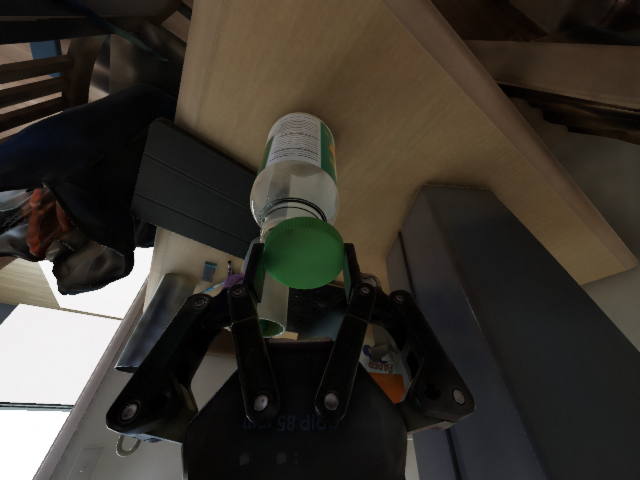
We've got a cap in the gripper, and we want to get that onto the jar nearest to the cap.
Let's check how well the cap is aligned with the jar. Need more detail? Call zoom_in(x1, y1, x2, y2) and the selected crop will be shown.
zoom_in(240, 180, 390, 330)
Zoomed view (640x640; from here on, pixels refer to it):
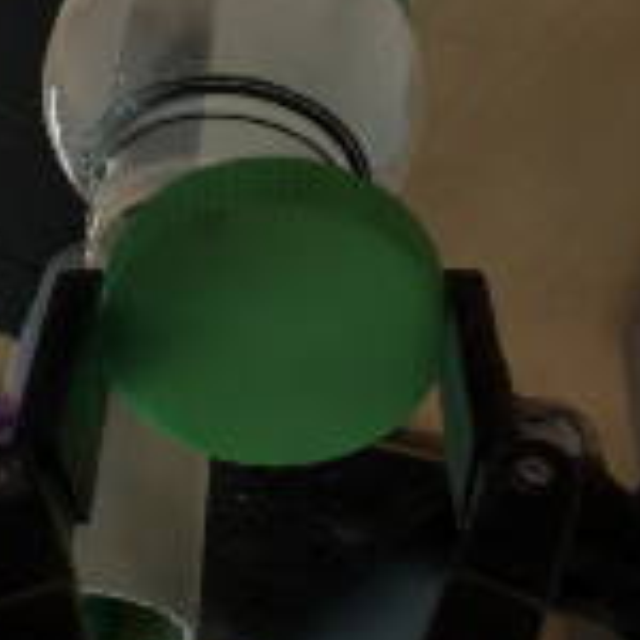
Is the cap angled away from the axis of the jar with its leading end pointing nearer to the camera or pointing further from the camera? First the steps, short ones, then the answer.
If it were straight, the cap would be seen about 53° from end-on
It's seen about 39° from end-on
Its back end leans 53 - 39 = 14° nearer to the camera, so its leading end points further from the camera
Final answer: Further
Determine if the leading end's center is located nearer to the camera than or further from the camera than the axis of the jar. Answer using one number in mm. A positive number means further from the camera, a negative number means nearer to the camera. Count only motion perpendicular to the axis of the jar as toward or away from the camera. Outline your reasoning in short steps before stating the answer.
Leading end at [276, 303], jar at [219, 274]
Gap along the axis ≈ 8.7 mm
Pushed straight on, it lands at [278, 265]
Its miss has a component of 13.6 px nearer to the camera
Scale that way ≈ 3.47 px/mm
Offset = 13.6 / 3.47 = 3.9 mm
Final answer: -3.9
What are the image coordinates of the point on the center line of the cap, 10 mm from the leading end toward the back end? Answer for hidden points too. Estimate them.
[274, 341]
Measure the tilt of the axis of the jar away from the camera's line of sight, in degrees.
51
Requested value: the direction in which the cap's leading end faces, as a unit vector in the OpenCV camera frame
[-0.03, -0.58, 0.81]
